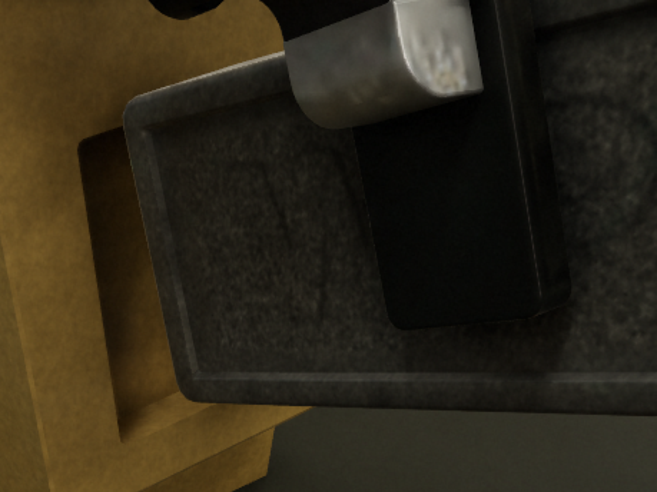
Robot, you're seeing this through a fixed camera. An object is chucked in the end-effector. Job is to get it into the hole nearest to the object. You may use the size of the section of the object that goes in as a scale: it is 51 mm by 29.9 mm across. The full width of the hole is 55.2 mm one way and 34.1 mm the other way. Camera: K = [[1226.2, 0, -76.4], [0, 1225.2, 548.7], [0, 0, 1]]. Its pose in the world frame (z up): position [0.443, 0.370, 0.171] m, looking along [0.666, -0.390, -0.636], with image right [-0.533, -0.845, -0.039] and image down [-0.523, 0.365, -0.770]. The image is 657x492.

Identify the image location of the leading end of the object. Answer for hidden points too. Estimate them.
[206, 235]

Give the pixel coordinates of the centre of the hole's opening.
[172, 273]

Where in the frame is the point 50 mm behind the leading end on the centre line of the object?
[467, 203]

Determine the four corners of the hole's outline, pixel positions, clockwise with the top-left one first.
[71, 143], [225, 90], [257, 384], [121, 447]

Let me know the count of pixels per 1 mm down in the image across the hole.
5.7

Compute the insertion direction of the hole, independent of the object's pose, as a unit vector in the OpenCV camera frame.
[-0.50, -0.28, 0.82]

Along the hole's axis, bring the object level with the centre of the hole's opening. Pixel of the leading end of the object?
[173, 232]

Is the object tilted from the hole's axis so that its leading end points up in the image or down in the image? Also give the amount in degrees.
Down, 9°

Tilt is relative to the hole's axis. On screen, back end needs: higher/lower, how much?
Lower, 9°

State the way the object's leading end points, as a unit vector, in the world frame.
[0.91, 0.07, -0.42]

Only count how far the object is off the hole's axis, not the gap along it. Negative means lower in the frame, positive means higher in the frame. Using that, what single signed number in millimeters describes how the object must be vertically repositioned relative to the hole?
-7.2 mm

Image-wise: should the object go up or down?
Down

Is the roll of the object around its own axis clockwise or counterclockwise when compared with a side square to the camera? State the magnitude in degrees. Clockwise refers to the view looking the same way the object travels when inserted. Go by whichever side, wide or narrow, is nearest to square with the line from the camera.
Counterclockwise, 11°

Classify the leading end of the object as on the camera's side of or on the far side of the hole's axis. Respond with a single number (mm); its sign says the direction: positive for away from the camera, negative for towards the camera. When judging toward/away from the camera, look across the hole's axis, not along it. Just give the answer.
-1.3

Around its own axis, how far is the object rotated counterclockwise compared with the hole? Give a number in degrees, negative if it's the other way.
-1

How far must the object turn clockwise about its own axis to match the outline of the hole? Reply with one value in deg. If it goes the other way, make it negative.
-1

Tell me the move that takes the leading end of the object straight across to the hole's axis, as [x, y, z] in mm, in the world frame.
[-2.1, 1.3, -6.8]

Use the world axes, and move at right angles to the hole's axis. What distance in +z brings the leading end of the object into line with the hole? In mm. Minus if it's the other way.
-6.8

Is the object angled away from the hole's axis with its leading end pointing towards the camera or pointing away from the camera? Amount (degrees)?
Towards, 1°

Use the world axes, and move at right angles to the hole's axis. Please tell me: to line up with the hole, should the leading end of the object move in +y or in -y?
+y
